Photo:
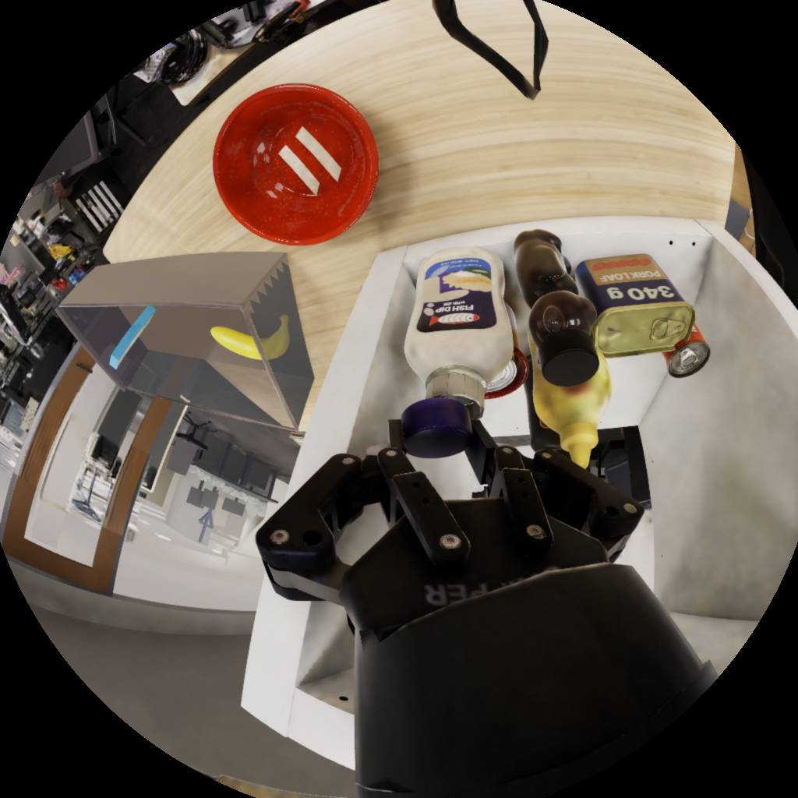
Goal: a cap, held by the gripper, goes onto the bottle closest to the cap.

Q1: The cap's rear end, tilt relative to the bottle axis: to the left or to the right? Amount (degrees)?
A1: right, 10.9°
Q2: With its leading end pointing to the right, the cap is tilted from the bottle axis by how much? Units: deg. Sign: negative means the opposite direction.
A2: -10.9
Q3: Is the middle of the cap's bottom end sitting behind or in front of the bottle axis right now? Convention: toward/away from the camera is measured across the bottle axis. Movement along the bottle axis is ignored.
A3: in front
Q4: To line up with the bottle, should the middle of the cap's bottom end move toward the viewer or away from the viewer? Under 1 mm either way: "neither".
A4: away
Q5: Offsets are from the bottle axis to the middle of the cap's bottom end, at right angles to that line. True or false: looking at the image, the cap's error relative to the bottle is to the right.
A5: False
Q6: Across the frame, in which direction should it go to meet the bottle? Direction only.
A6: right
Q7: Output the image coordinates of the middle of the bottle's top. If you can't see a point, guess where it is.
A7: [454, 410]
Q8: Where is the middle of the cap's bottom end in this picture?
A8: [434, 417]
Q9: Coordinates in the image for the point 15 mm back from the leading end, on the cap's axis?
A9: [436, 440]
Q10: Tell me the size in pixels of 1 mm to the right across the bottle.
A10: 1.7
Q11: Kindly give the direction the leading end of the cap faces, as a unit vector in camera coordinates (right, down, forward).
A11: [-0.03, -0.83, 0.56]
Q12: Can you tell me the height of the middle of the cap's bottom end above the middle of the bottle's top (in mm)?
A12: 7.2 mm
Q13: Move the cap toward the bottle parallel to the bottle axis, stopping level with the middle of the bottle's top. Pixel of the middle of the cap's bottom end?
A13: [435, 406]
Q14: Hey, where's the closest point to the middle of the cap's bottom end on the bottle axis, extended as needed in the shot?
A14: [453, 421]
